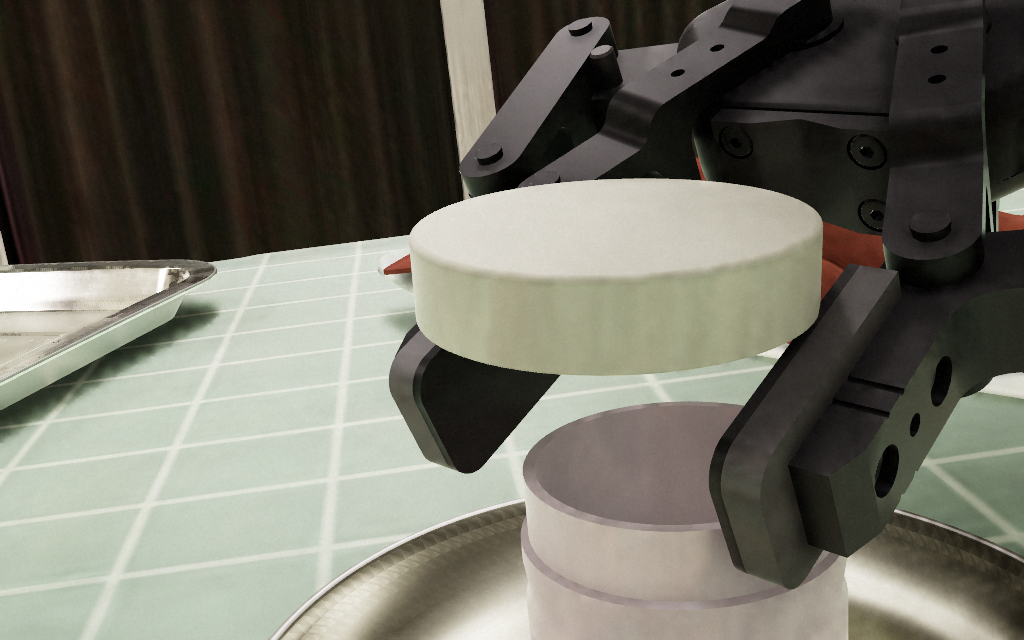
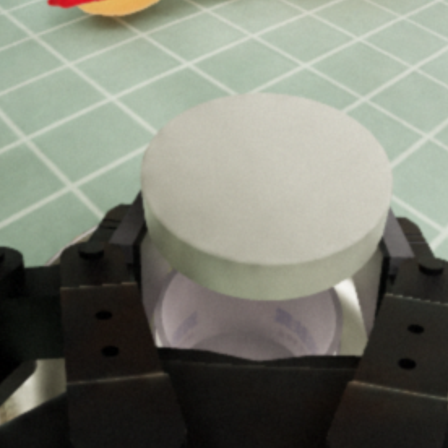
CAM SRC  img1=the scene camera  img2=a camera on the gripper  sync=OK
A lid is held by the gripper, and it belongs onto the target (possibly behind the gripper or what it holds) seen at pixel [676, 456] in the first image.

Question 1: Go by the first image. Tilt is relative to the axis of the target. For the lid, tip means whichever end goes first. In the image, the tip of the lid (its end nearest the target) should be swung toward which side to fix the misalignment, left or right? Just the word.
right
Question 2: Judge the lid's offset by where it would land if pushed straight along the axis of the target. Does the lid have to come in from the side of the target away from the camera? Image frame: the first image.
No
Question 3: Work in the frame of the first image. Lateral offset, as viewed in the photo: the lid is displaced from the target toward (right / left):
Left
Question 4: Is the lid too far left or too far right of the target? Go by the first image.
left
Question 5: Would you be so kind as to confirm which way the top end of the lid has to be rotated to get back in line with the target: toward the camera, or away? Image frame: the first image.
Away
